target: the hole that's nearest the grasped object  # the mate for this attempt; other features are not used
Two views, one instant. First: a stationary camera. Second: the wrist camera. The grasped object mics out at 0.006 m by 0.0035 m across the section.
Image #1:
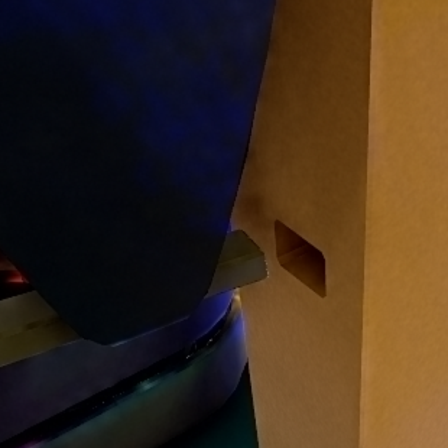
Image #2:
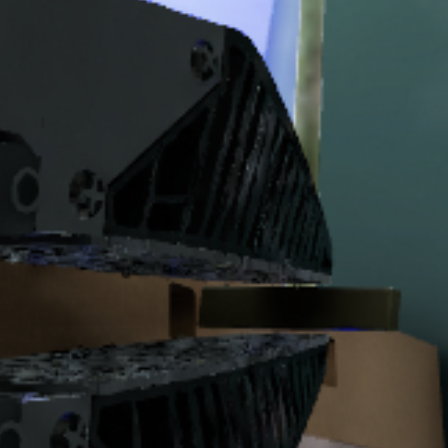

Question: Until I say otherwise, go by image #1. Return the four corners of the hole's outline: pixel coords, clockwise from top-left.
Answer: (273, 216), (325, 254), (326, 301), (277, 263)

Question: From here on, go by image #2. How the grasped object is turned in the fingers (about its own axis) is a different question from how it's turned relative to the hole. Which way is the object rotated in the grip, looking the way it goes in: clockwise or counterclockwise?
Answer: clockwise

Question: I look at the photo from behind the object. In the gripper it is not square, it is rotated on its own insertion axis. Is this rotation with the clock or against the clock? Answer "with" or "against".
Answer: with

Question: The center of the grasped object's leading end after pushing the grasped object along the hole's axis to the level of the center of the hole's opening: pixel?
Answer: (170, 314)

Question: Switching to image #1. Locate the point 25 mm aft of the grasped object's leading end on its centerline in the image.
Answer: (18, 327)

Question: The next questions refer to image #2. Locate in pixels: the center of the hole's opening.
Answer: (182, 314)

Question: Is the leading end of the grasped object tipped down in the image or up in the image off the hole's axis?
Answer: up

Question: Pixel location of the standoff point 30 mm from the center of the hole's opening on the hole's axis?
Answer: (368, 275)

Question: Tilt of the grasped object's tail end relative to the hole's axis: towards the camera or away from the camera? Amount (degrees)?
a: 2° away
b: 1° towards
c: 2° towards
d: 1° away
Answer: c

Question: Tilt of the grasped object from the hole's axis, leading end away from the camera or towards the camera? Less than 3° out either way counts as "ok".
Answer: ok

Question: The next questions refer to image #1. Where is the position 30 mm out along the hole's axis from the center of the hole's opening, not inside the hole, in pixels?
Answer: (56, 377)

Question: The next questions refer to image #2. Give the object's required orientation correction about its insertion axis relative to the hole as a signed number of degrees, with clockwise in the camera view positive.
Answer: 6°

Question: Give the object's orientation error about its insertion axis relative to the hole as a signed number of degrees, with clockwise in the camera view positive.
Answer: -6°

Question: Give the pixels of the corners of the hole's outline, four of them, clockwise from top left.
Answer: (169, 280), (195, 289), (195, 348), (169, 340)

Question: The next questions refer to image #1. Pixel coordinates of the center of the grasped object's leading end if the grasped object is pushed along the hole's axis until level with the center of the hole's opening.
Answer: (295, 234)

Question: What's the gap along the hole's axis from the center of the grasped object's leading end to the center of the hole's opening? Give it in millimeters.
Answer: 6 mm

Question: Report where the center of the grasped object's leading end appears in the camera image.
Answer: (256, 252)

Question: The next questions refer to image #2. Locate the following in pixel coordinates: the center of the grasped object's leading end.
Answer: (204, 307)

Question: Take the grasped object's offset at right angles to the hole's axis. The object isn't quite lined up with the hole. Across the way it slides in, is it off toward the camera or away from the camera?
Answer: toward

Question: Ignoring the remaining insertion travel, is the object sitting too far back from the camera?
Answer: No.

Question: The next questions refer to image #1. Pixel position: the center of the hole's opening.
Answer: (300, 259)

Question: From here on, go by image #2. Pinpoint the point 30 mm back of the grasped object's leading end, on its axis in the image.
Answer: (395, 309)

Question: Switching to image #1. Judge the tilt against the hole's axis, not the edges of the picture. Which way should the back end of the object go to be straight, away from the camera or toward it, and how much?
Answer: Toward the camera, 9 degrees.

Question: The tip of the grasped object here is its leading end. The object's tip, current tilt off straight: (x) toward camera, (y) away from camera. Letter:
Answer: x
